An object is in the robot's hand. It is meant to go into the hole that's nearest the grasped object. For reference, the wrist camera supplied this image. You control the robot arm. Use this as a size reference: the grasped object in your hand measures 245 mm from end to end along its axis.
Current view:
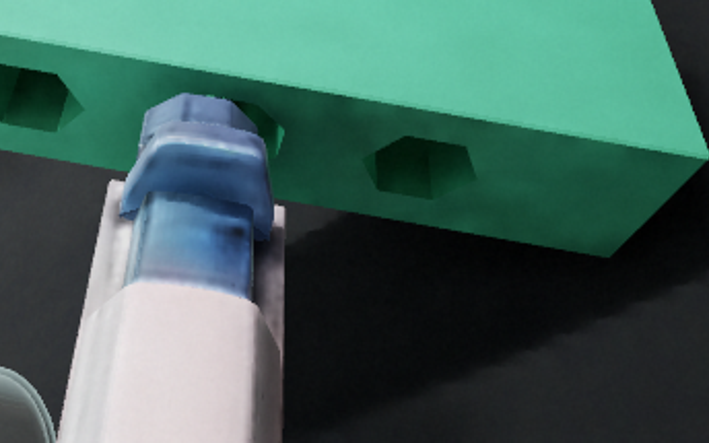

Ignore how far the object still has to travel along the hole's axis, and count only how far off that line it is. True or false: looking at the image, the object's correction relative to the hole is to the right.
True

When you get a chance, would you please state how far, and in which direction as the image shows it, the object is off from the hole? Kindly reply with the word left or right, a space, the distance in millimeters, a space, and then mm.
left 3.7 mm

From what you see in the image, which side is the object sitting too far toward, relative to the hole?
The left

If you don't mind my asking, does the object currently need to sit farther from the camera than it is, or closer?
farther

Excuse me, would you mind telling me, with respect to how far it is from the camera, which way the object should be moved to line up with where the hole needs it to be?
Farther from the camera

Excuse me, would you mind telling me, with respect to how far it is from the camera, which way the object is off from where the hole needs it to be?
Too near the camera

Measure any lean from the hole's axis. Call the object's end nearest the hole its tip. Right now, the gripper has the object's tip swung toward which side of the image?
Left

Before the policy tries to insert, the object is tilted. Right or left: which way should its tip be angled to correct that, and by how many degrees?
Right, 2 degrees

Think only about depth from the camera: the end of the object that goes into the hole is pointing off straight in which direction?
Away from the camera

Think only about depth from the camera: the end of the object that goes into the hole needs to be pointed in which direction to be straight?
Toward the camera
